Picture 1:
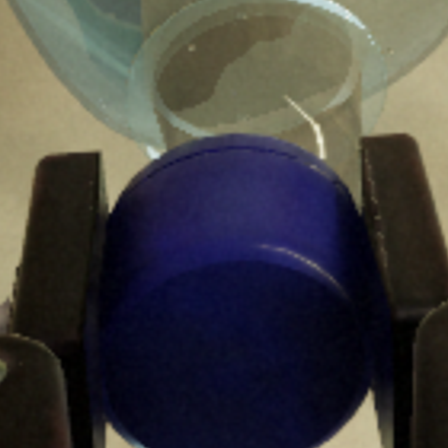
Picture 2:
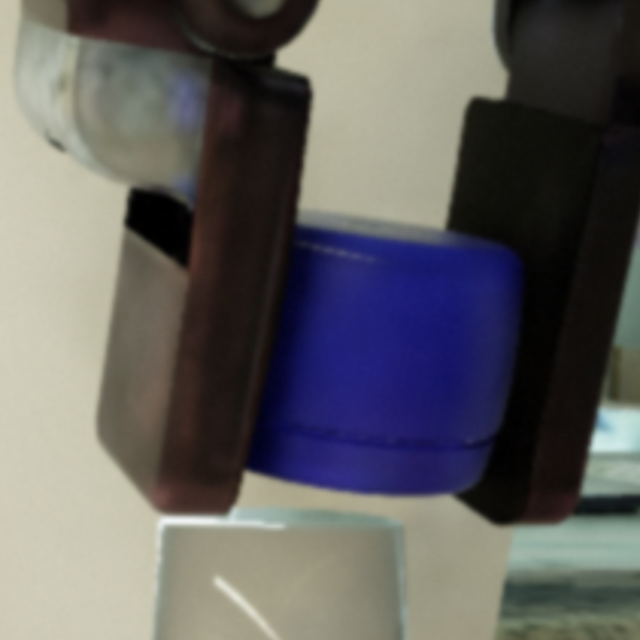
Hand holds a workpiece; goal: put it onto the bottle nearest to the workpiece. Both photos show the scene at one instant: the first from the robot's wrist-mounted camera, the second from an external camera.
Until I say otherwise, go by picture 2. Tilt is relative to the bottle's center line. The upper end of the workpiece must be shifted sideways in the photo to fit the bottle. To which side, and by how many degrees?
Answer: Left, 7°
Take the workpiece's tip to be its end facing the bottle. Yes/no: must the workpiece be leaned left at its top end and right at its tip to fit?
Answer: yes
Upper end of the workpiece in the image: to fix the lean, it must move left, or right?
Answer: left
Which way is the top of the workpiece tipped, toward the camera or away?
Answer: toward
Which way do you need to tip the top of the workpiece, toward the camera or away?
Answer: away
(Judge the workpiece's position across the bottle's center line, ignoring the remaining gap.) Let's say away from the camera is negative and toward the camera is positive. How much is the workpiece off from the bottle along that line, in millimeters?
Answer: -2 mm
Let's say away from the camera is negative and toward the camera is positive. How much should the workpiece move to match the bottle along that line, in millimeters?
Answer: +2 mm
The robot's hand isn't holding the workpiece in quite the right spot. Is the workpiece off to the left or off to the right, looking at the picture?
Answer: It's off to the right.
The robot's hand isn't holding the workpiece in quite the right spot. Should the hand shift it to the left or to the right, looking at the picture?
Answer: It should shift it to the left.
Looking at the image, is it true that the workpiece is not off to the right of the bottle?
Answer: No
